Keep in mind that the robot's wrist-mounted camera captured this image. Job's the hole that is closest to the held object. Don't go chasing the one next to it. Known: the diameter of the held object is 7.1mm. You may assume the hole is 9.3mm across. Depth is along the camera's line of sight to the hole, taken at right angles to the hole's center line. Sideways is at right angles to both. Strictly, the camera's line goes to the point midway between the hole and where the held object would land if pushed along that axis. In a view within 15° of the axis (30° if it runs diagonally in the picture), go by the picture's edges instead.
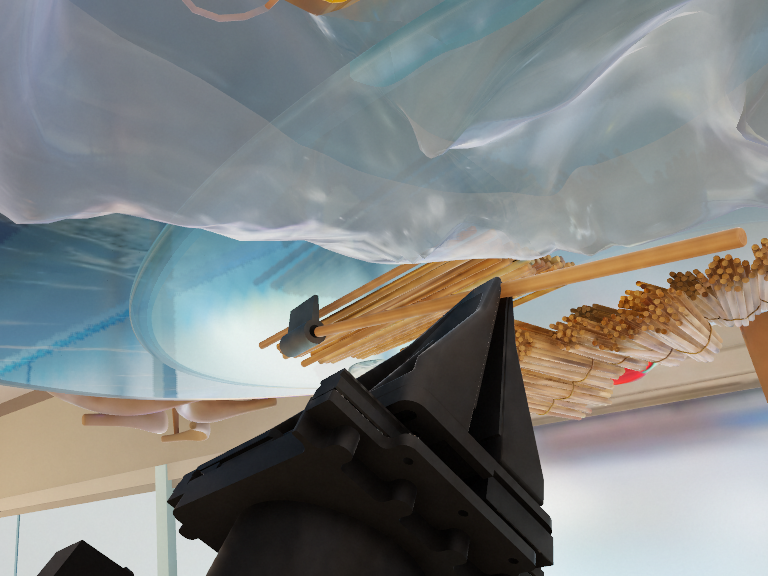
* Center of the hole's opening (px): (315, 331)
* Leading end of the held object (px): (318, 331)
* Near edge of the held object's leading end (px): (314, 334)
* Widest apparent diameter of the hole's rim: 14 px
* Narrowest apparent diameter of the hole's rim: 11 px
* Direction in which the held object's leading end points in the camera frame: [-0.51, 0.17, 0.84]
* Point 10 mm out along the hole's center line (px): (322, 327)
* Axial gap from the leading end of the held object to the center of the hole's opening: 8 mm
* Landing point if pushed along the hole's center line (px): (313, 334)
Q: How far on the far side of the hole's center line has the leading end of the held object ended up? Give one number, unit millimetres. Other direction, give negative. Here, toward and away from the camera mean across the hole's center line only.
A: -3
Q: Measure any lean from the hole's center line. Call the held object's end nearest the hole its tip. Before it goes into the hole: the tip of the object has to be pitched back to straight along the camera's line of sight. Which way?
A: Toward the lens
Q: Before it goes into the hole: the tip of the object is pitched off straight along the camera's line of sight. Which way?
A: Away from the lens
